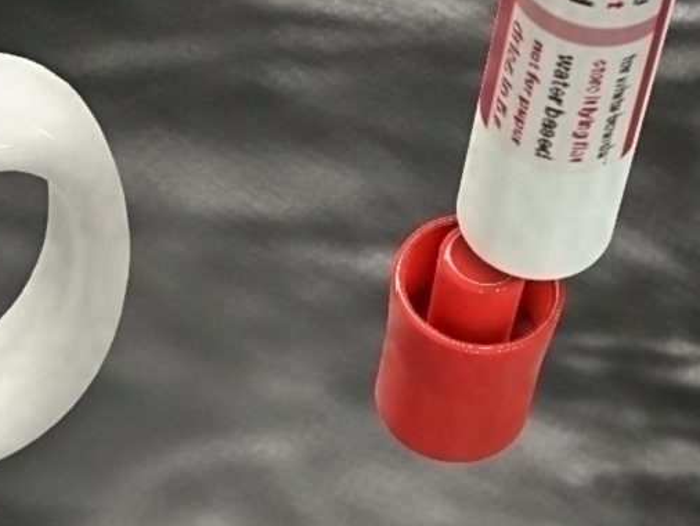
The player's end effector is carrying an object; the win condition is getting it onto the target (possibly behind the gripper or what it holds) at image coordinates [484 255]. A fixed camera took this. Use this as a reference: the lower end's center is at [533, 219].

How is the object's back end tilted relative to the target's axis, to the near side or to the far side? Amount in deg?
far side, 0.5°

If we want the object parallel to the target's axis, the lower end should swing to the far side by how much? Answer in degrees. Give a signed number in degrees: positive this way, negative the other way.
0.5

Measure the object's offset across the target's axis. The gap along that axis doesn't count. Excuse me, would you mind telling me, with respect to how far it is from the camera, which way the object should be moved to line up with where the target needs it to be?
Nearer the camera
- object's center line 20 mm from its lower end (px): [562, 103]
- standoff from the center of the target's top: 2 mm
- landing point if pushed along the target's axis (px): [531, 231]
